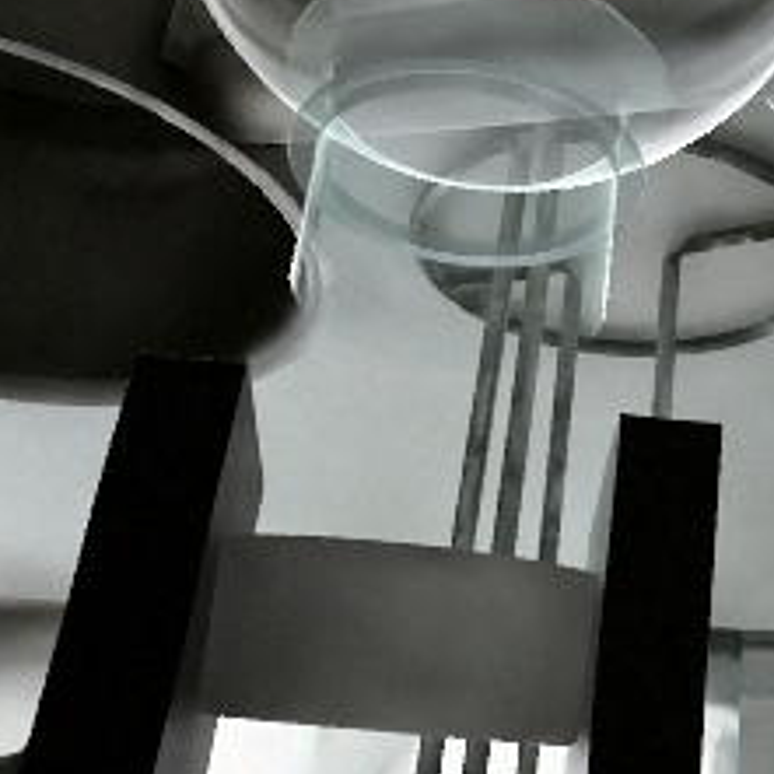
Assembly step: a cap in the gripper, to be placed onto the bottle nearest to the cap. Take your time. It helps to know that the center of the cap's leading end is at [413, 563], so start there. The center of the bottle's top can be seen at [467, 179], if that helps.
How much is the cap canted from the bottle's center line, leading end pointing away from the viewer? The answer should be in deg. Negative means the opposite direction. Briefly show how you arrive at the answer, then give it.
If it were straight, the cap would be seen about 70° from end-on
It's seen about 85° from end-on
Its tail end leans 85 - 70 = 15° away from the viewer, so its leading end points toward the viewer
=> -15
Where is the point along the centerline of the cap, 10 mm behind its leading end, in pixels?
[392, 711]
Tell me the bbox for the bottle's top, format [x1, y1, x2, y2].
[288, 71, 643, 270]
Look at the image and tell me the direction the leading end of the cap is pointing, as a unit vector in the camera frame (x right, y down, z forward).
[0.08, -0.95, 0.29]
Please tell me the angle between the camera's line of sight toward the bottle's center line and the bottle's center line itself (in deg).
57
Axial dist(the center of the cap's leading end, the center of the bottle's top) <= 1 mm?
no
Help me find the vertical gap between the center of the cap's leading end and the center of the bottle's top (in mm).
32.1
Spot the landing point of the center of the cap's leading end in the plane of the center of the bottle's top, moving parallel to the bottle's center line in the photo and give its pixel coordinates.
[469, 180]
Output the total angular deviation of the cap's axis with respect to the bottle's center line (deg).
15
